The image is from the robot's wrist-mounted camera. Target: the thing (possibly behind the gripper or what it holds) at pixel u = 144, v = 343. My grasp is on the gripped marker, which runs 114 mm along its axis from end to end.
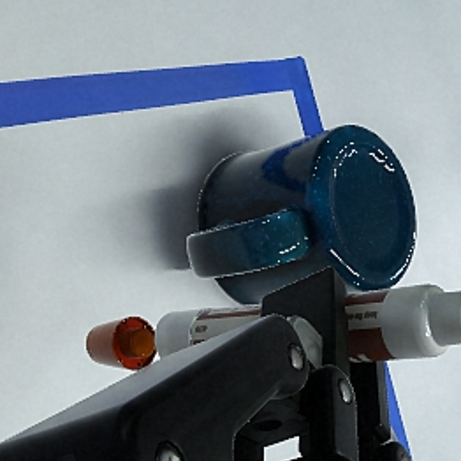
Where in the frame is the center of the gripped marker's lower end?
x=175, y=339

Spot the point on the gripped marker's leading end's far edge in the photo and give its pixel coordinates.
x=196, y=338

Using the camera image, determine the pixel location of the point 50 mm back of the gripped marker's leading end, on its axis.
x=299, y=332

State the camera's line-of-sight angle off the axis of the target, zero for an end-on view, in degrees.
34°

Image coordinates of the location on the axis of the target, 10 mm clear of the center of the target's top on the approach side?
x=161, y=342

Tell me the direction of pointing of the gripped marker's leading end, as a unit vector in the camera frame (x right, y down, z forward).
[-0.77, 0.20, 0.61]

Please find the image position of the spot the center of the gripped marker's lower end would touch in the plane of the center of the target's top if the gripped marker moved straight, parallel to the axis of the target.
x=143, y=341

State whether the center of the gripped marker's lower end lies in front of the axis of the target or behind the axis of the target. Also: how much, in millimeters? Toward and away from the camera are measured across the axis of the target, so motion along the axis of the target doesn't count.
0 mm

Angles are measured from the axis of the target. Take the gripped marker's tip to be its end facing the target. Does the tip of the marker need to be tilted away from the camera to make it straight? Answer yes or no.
yes

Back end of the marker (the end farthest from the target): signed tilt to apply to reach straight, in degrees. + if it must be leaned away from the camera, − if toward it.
-4°

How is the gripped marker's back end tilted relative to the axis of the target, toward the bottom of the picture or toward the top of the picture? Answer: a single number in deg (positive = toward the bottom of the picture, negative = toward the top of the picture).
0

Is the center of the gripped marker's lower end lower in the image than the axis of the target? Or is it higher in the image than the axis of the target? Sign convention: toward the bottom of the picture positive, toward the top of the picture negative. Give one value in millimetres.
-1
